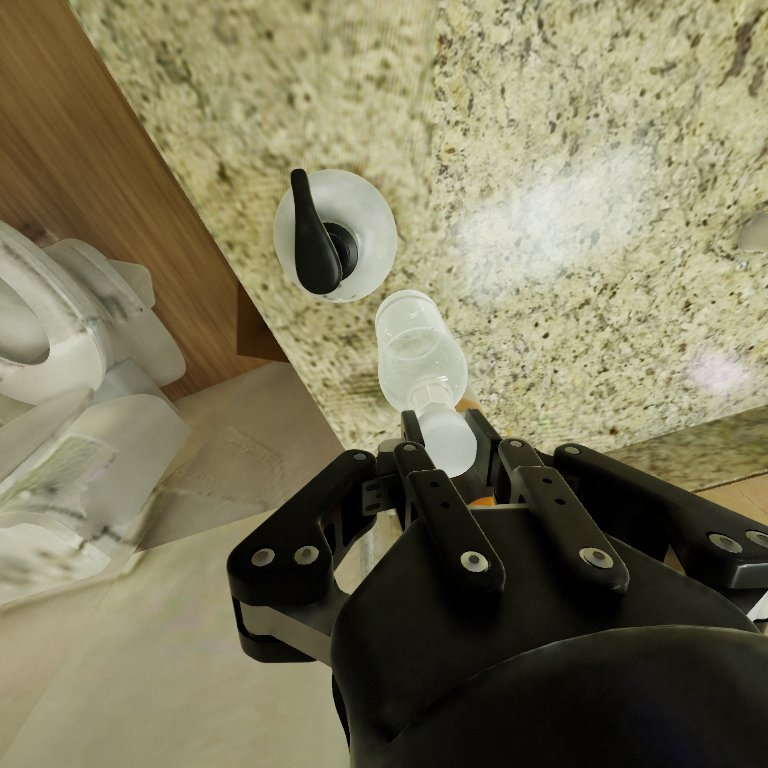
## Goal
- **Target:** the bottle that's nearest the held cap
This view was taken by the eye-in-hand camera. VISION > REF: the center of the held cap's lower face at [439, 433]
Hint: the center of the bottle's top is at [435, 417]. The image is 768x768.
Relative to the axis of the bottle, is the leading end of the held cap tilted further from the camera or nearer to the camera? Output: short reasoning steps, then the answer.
If it were straight, the held cap would be seen about 41° from end-on
It's seen about 29° from end-on
Its back end leans 41 - 29 = 12° nearer to the camera, so its leading end points further from the camera
Answer: further
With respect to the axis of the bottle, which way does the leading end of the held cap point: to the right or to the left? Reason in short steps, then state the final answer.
Leading end at [439, 433]
10 mm back along its center line: [443, 443]
If it were straight, that would be at [443, 447]
The difference has a component of 1.3 px to the right
At about 2.1 px/mm, that's 1.3 / 2.1 = 0.6 mm
Its back end leans asin(0.6 / 10) = 3° that way, so its leading end points to the left
Answer: left
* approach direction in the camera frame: [-0.04, -0.51, 0.86]
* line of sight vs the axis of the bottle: 38°
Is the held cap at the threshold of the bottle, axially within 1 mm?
no
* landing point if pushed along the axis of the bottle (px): [434, 414]
